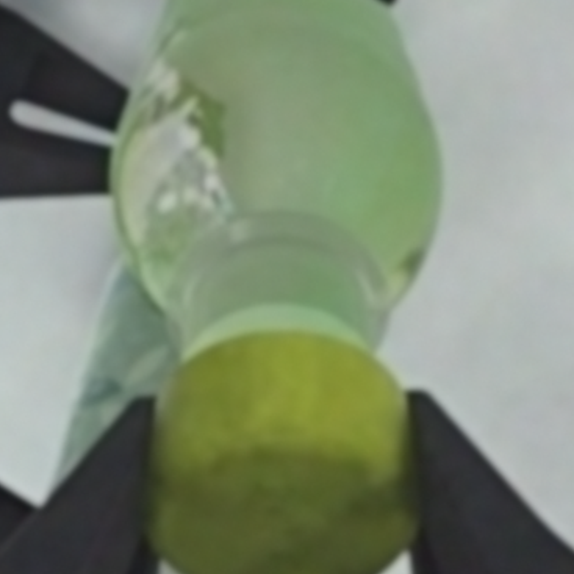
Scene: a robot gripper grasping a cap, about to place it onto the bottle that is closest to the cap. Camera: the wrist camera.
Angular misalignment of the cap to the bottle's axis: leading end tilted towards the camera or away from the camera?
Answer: towards
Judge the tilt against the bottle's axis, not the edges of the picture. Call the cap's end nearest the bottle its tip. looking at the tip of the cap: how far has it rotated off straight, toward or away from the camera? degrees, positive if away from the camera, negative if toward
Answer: -6°
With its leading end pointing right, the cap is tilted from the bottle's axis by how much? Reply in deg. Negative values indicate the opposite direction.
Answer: 1
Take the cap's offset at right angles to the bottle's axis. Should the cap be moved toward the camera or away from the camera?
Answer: away from the camera
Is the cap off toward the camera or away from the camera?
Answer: toward the camera
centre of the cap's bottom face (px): [282, 423]
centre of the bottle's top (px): [279, 386]
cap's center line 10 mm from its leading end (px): [281, 498]
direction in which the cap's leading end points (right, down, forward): [-0.02, -0.49, 0.87]
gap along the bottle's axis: 8.2 mm
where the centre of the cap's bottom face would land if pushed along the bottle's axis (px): [281, 376]
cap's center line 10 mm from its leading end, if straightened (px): [283, 492]
